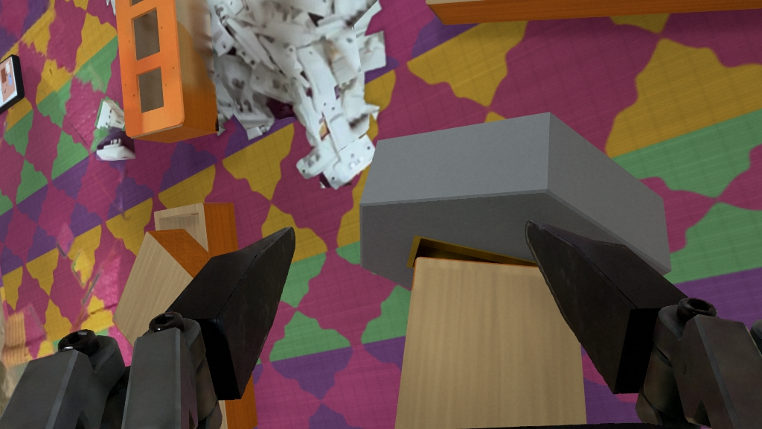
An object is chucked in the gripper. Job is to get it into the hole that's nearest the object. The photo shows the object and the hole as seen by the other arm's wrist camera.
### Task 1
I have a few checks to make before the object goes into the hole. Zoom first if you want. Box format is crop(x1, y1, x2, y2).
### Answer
crop(320, 139, 610, 429)
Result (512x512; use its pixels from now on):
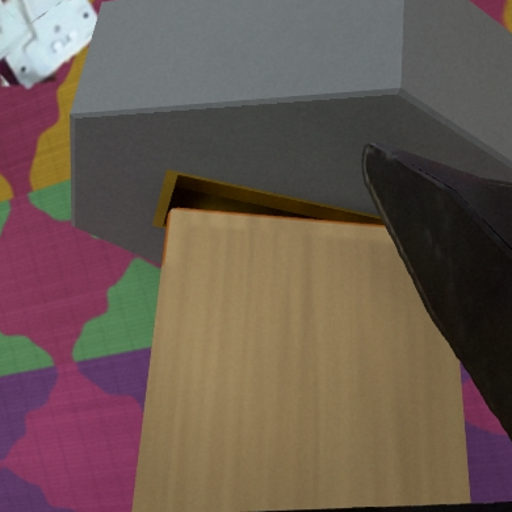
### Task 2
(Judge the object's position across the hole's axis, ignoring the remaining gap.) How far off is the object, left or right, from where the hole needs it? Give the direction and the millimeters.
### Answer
1 mm right
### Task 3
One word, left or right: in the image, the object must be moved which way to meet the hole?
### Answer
left
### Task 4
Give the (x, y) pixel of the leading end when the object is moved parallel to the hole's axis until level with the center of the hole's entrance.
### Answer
(299, 232)
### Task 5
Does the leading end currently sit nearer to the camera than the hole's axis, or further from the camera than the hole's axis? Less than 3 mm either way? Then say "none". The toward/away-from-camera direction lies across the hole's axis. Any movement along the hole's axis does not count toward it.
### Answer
none
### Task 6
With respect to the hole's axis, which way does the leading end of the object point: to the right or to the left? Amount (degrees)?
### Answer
4 degrees left
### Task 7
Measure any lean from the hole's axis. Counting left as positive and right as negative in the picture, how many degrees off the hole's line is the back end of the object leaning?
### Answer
-4°
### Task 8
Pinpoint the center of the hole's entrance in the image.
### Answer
(295, 230)
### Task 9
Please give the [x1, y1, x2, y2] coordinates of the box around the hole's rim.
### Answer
[162, 174, 455, 278]
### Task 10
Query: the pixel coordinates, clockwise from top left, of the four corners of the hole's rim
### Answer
(177, 174), (455, 235), (397, 278), (162, 226)
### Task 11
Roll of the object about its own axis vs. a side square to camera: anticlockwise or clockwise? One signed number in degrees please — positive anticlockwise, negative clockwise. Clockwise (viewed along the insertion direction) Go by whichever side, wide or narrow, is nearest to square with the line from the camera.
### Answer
-4
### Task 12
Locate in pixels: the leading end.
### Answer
(298, 243)
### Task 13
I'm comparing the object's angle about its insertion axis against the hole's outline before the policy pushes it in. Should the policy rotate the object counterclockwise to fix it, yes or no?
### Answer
No.
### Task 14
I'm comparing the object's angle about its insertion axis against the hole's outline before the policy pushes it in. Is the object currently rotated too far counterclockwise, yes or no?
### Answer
Yes.
